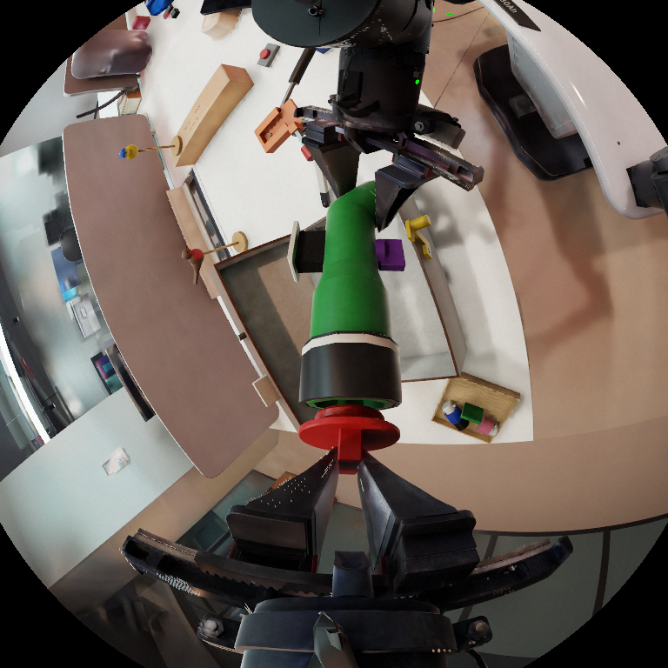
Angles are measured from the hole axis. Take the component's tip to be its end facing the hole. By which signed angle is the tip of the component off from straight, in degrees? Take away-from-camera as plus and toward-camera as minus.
+15.9°
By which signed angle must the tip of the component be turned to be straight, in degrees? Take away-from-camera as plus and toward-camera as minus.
-15.9°
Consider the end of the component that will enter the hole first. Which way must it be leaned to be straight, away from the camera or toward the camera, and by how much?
Toward the camera, 15.9°
